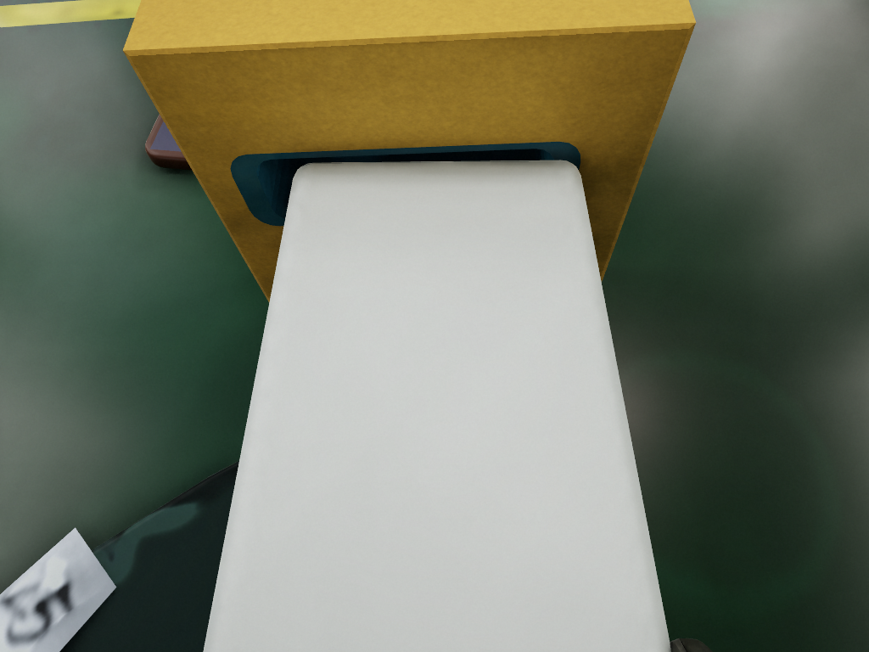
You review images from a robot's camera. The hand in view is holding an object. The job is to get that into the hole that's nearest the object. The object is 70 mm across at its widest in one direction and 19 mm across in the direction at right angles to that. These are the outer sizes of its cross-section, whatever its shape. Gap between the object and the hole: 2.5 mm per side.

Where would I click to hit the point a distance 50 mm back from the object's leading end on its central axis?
(436, 351)
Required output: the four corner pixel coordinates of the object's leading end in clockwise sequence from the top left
(298, 158), (575, 155), (564, 203), (311, 206)
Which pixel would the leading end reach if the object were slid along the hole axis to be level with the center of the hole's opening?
(436, 177)
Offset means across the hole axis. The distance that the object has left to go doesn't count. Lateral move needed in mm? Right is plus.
-8 mm
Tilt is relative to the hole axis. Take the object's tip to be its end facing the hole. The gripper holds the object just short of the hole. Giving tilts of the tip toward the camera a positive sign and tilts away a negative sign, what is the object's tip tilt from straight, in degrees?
-5.1°
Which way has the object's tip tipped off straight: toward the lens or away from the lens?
Away from the lens, by 5.1°.
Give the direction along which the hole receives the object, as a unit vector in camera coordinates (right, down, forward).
[0.00, -0.88, 0.47]
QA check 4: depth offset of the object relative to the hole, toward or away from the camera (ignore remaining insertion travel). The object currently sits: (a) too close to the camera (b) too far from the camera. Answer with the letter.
a
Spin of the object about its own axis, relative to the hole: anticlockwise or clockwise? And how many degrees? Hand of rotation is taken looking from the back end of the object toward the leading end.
Clockwise, 2.0°
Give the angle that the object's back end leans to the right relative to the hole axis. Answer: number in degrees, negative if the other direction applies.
-0.5
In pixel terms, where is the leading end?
(436, 182)
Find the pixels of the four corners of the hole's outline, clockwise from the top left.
(249, 160), (557, 147), (546, 212), (277, 221)
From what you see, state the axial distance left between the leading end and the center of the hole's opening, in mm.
1 mm
